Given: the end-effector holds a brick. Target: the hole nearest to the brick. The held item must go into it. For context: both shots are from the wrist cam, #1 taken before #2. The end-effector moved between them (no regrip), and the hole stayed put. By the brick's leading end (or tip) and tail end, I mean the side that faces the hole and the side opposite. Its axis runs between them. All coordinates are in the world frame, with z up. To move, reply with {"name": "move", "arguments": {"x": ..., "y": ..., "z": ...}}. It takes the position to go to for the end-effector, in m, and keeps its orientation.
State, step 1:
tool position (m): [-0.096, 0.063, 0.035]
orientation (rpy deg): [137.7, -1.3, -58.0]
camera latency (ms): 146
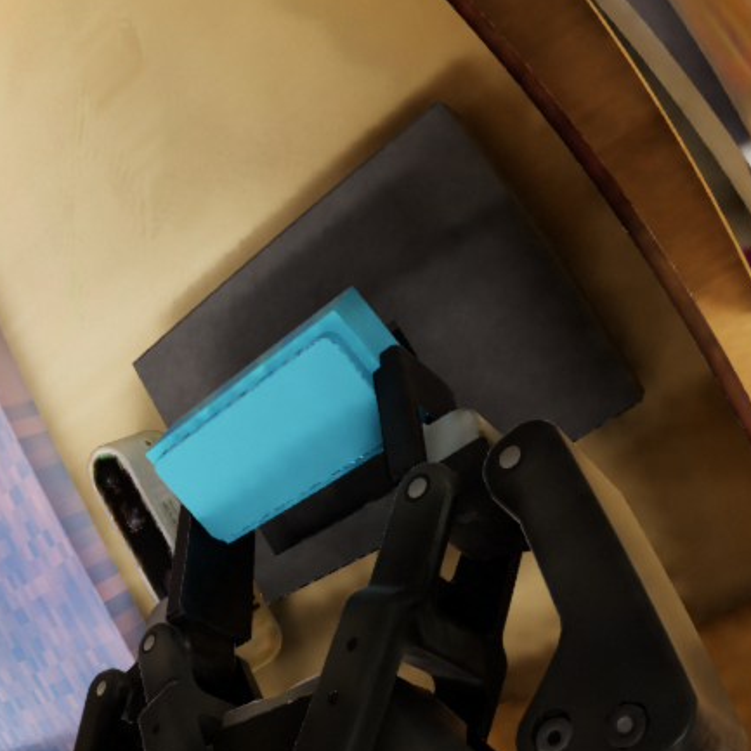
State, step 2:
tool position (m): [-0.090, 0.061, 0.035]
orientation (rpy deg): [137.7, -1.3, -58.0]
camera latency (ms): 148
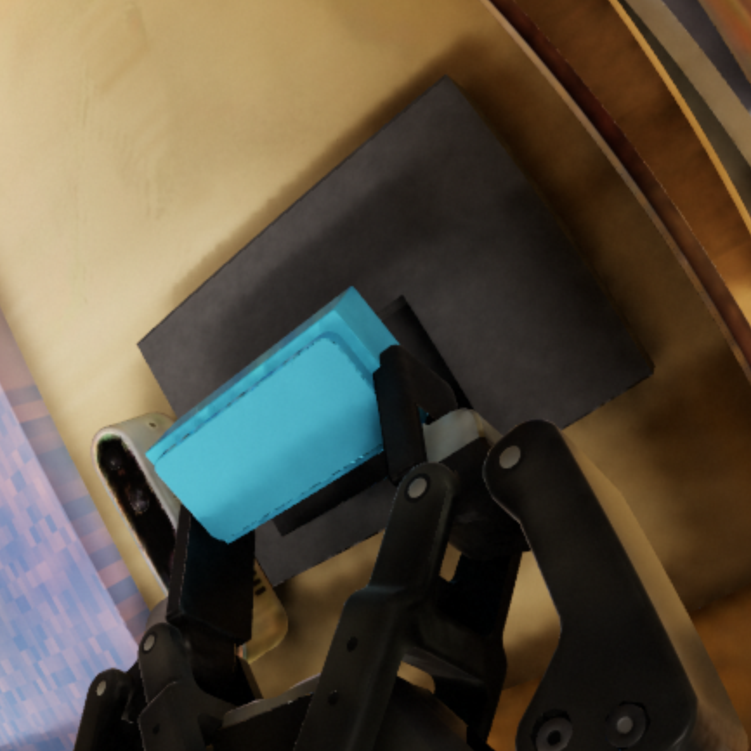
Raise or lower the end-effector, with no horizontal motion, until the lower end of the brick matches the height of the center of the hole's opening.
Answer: {"name": "move", "arguments": {"x": -0.090, "y": 0.061, "z": 0.023}}
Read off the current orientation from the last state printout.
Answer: [137.7, -1.3, -58.0]
